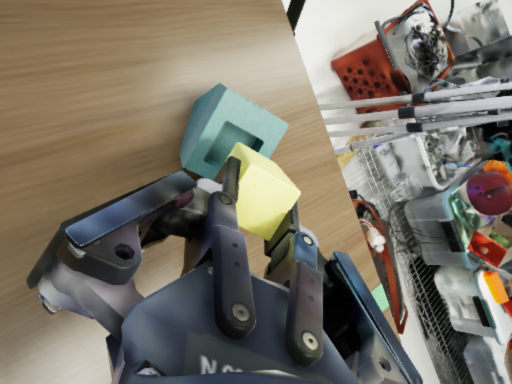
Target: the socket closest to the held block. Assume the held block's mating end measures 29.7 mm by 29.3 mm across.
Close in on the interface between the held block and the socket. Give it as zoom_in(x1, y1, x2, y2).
zoom_in(170, 50, 350, 230)
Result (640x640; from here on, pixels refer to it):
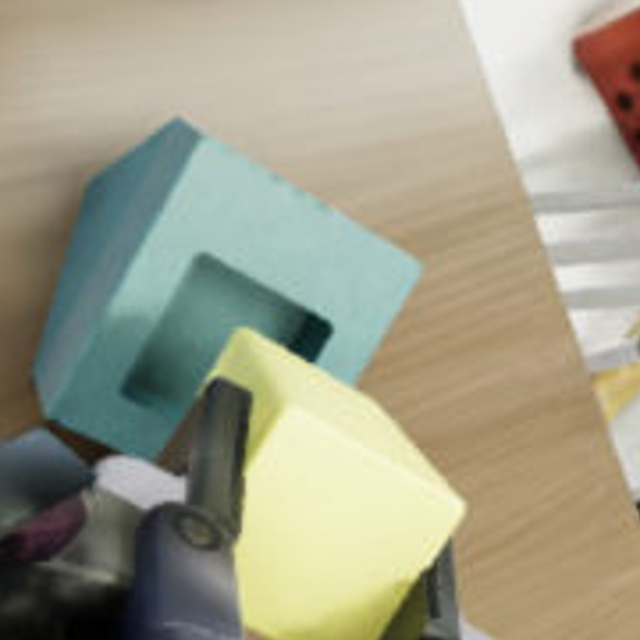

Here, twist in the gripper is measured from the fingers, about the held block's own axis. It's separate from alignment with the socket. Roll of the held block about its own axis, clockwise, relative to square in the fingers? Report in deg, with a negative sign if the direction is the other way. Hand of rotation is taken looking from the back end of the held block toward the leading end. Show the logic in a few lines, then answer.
Across its leading end, its midline runs from (224, 508) to (312, 364)
Square in the fingers, that would run from (225, 509) to (311, 364)
So it's rolled about 1° clockwise
Answer: 1

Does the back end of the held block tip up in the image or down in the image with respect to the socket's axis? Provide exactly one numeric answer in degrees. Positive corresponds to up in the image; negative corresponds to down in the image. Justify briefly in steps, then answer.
Leading end at (268, 437)
50 mm back along its center line: (311, 526)
If it were straight, that would be at (346, 551)
The difference has a component of 26.8 px up in the image
At about 6.5 px/mm, that's 26.8 / 6.5 = 4.1 mm
Its back end leans asin(4.1 / 50) = 5° that way, so its leading end points down in the image
Answer: 5

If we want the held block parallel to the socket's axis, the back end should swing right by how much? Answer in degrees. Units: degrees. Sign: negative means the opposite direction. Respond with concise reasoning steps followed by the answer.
Leading end at (268, 437)
50 mm back along its center line: (311, 526)
If it were straight, that would be at (346, 551)
The difference has a component of 34.7 px left
At about 6.89 px/mm, that's 34.7 / 6.89 = 5.0 mm
Its back end leans asin(5.0 / 50) = 6° that way, so its leading end points right
Answer: 6

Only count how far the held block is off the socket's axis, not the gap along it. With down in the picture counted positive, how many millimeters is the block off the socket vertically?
7.1 mm
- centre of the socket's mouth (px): (228, 359)
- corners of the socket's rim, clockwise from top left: (198, 248), (337, 325), (255, 463), (116, 394)
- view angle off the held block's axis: 16°
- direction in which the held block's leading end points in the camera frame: [-0.15, -0.30, 0.94]
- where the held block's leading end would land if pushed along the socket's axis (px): (238, 394)
